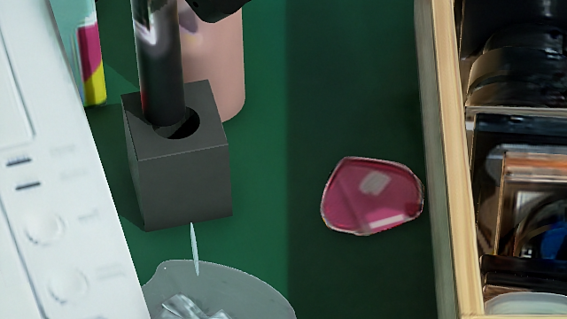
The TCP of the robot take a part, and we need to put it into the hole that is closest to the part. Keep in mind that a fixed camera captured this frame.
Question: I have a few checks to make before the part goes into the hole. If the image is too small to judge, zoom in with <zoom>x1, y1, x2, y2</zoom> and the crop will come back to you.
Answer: <zoom>70, 0, 280, 210</zoom>
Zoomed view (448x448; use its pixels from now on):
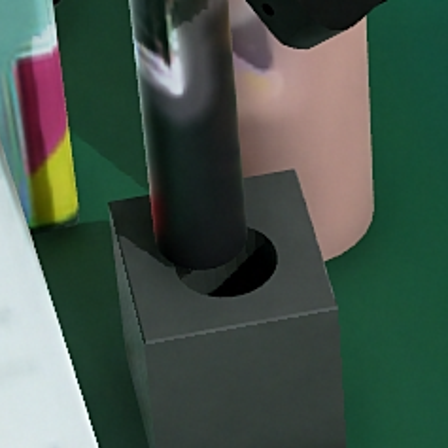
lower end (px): [201, 239]
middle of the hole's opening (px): [226, 260]
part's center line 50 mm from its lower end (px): [184, 54]
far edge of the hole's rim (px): [222, 224]
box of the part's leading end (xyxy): [155, 207, 247, 271]
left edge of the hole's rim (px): [174, 265]
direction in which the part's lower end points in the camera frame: [0.02, 0.69, 0.72]
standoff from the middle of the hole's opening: 1 mm
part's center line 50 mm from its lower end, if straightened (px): [184, 54]
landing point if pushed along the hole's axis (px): [202, 243]
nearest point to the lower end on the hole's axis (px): [225, 256]
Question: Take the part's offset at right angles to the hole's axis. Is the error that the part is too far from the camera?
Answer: Yes
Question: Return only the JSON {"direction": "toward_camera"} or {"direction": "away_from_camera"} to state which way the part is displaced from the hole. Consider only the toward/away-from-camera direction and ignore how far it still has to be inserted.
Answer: {"direction": "away_from_camera"}
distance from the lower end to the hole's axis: 7 mm
